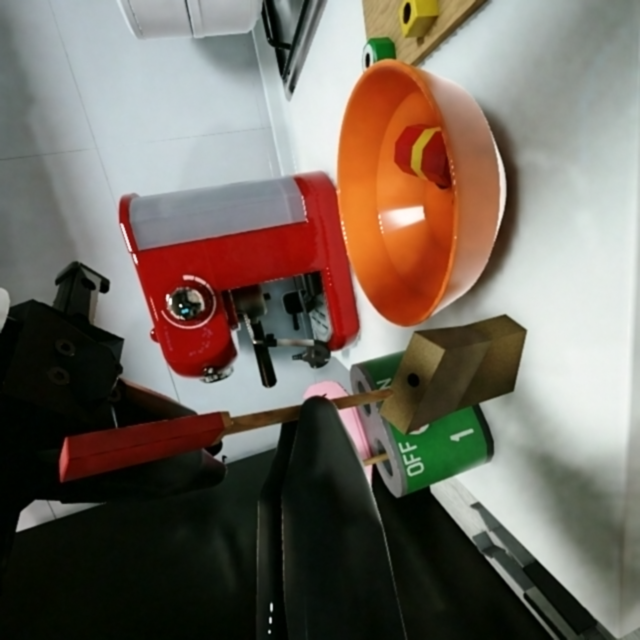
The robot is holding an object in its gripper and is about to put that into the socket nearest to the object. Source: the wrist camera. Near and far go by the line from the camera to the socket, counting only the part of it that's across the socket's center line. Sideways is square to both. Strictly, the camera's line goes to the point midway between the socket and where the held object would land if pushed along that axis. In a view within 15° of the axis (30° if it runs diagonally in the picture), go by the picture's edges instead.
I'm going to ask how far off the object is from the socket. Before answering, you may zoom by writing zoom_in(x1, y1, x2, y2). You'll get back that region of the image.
zoom_in(330, 340, 430, 440)
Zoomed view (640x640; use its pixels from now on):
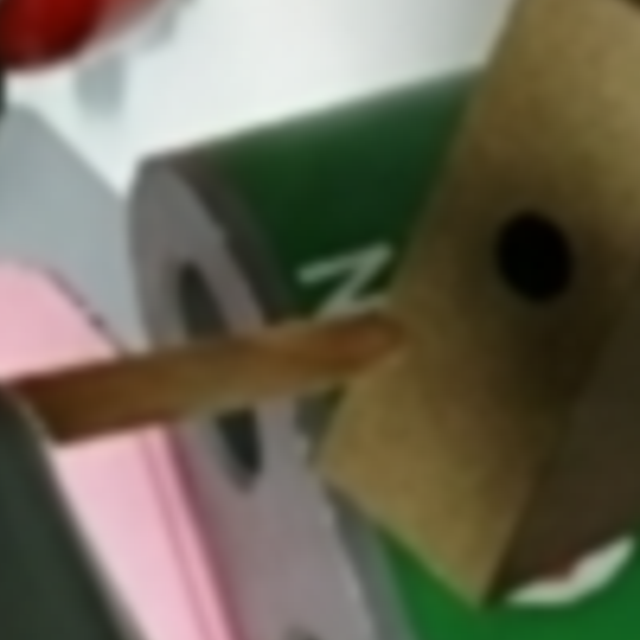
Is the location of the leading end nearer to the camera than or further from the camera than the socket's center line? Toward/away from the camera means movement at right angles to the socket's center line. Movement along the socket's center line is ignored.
further
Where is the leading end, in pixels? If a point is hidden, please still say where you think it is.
(399, 337)
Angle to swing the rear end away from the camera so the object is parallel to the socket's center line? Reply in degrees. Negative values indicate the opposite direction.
3
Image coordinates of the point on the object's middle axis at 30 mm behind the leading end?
(139, 390)
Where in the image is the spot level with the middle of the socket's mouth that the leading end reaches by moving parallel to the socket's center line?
(525, 298)
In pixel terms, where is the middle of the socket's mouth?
(533, 257)
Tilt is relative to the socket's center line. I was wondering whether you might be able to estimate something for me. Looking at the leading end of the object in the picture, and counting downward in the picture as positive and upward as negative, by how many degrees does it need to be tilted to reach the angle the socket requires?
-3°
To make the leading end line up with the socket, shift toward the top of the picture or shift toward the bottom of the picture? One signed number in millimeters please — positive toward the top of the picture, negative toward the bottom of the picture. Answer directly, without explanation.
2.9
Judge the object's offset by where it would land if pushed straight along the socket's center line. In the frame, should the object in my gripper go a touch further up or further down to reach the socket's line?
up
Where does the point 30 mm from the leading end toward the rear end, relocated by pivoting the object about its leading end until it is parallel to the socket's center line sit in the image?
(127, 422)
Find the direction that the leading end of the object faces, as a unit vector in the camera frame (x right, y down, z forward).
[0.72, 0.04, 0.69]
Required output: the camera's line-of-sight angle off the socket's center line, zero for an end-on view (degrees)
34°
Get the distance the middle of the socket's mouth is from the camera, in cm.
17.8 cm
